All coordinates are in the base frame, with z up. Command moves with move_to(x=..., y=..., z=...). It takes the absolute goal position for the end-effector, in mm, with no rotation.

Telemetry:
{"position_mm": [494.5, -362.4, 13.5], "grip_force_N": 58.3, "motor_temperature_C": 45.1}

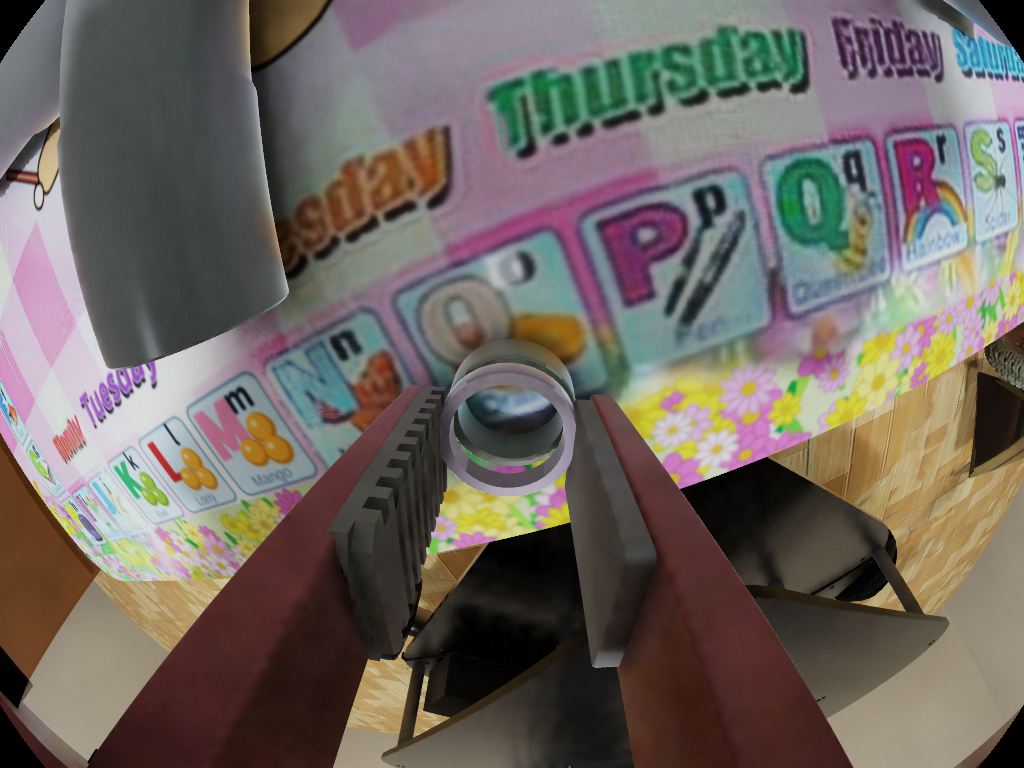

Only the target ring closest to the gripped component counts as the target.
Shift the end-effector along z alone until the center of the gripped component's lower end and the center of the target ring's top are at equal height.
move_to(x=494.5, y=-362.4, z=9.4)
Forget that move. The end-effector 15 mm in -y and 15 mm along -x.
move_to(x=479.5, y=-377.4, z=13.5)
